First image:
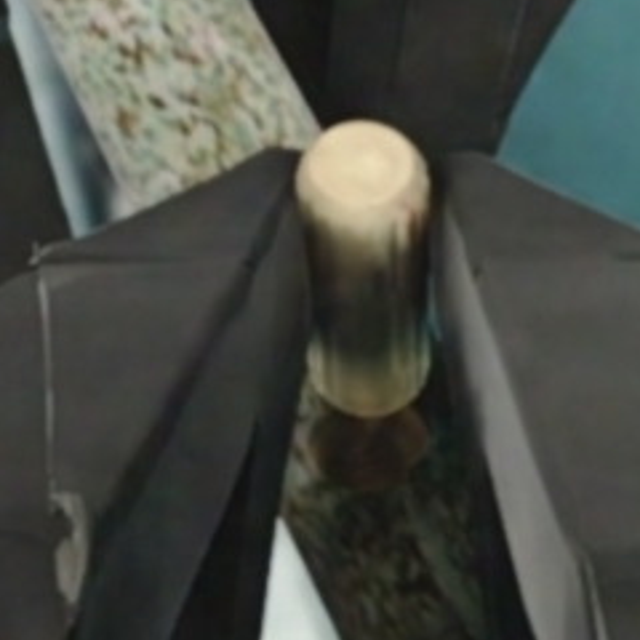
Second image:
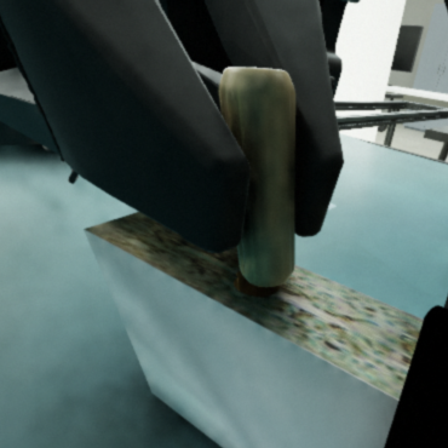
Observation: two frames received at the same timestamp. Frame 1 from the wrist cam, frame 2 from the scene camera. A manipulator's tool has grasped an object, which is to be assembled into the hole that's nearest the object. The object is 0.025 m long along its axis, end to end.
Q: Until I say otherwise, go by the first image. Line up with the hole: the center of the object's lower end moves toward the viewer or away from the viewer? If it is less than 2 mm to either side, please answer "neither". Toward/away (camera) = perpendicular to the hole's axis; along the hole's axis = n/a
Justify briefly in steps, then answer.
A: The first image: bottom at x=369, y=378, hole at x=370, y=440
The second image: bottom at x=268, y=277, hole at x=258, y=280
Let g be the gap along the axis, d the offset away from the first image's camera, and s the offset to the right in the first image
s ≈ 0.1 mm
In the first image it looks 4.1 mm out along the axis: 0.59 g + 0.81 d = 4.1
In the second image it looks 0.5 mm out along the axis: 0.8 g - 0.52 d - 0.3 s = 0.5
Solving: g = 2.7 mm, d = 3.1 mm
Answer: Toward

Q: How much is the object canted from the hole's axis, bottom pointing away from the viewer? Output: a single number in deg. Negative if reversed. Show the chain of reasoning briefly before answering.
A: Bottom at x=369, y=378
20 mm back along its center line: x=363, y=205
If it were straight, that would be at x=358, y=179
The difference has a component of 24.6 px toward the viewer
At about 12.22 px/mm, that's 24.6 / 12.22 = 2.0 mm
Its top leans asin(2.0 / 20) = 6° that way, so its bottom points away from the viewer
Answer: 6

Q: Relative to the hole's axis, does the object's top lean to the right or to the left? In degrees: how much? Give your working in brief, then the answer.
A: Bottom at x=369, y=378
20 mm back along its center line: x=363, y=205
If it were straight, that would be at x=358, y=179
The difference has a component of 3.0 px to the right
At about 16.32 px/mm, that's 3.0 / 16.32 = 0.2 mm
Its top leans asin(0.2 / 20) = 1° that way, so its bottom points to the left
Answer: Right, 1°

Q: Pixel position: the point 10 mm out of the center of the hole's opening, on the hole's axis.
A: x=365, y=348

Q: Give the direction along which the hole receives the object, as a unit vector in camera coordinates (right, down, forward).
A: [0.05, 0.69, 0.73]

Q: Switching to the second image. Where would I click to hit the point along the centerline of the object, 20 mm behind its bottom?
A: x=259, y=122

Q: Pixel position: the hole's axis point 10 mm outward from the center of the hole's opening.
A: x=257, y=223

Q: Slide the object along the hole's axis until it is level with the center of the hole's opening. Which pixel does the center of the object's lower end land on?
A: x=268, y=291

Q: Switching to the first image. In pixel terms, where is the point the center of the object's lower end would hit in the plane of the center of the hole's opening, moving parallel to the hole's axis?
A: x=370, y=403
